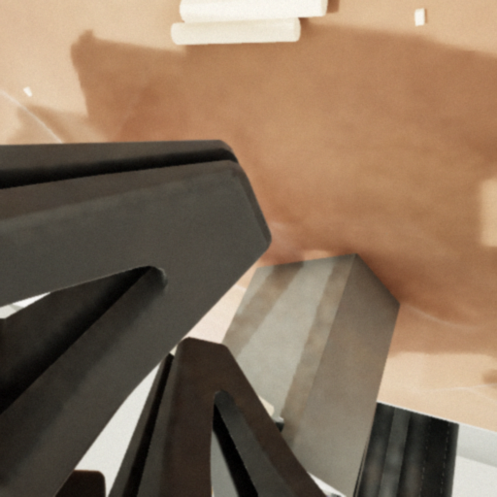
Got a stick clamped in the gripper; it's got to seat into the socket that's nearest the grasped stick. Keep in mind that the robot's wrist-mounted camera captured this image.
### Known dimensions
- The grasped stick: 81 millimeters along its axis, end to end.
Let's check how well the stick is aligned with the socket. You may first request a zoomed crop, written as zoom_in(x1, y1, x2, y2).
zoom_in(230, 370, 330, 470)
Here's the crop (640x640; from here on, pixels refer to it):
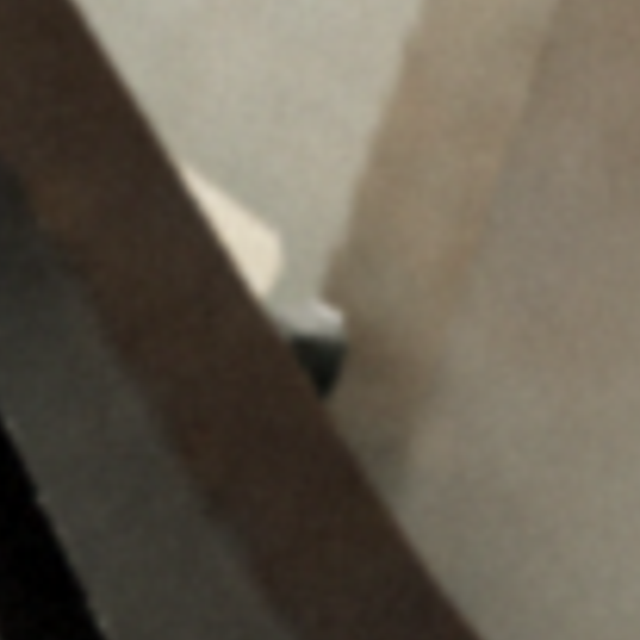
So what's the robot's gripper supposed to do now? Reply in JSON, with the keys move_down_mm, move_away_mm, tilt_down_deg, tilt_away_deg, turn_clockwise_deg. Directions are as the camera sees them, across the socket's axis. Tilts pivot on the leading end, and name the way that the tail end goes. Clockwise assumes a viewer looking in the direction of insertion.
{"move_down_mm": 2.1, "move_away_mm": 0.3, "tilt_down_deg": 1, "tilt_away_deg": -11, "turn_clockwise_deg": 0}
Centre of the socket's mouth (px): (284, 367)
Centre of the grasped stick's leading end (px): (244, 278)
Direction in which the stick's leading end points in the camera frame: [0.72, 0.63, 0.29]
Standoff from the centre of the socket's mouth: 5.1 mm
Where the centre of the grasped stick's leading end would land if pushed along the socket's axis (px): (314, 327)
